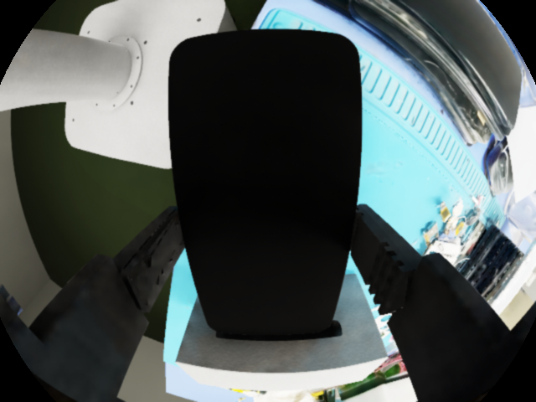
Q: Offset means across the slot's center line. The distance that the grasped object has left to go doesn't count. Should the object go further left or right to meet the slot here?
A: right
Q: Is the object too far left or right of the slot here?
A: left
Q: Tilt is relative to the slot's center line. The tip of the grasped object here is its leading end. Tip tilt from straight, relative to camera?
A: 6° toward the camera.
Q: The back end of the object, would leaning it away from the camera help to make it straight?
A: No
